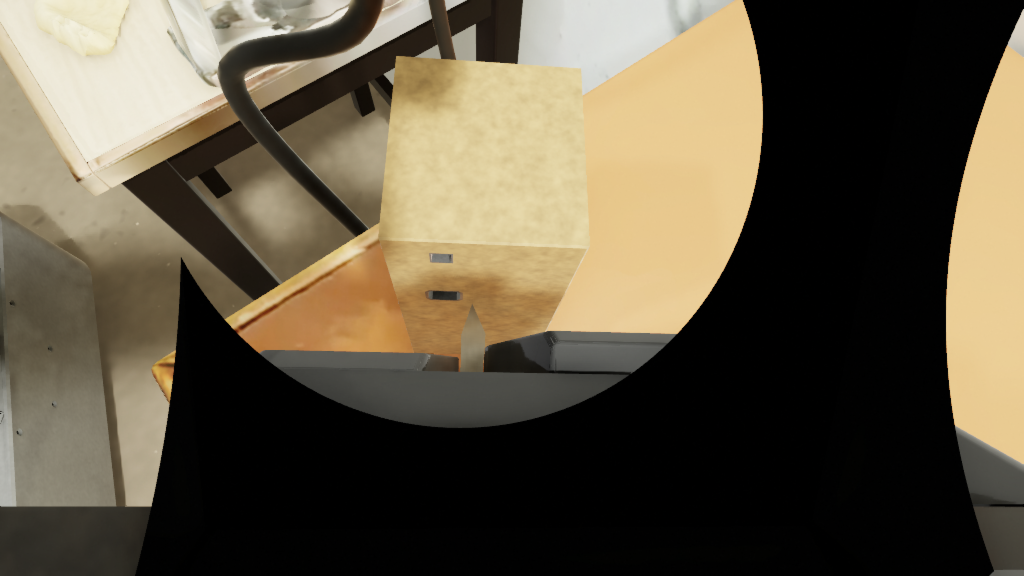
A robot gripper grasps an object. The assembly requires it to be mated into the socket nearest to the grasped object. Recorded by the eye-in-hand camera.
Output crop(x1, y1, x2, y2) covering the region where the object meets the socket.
crop(400, 260, 550, 410)
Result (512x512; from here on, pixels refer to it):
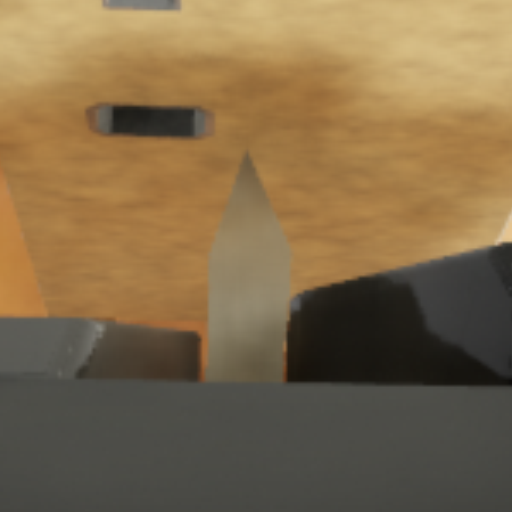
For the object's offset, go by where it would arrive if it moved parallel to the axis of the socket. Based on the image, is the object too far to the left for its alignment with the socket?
No
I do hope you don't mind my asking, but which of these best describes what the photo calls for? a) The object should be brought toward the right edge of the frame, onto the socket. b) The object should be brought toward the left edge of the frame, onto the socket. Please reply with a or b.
b
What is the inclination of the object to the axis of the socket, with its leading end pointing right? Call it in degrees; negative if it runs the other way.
0
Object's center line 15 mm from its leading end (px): x=243, y=347
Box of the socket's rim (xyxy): [93, 105, 205, 137]
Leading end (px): x=248, y=150
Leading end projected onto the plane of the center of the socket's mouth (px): x=248, y=125
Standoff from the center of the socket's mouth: 2.0 mm
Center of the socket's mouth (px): x=150, y=121
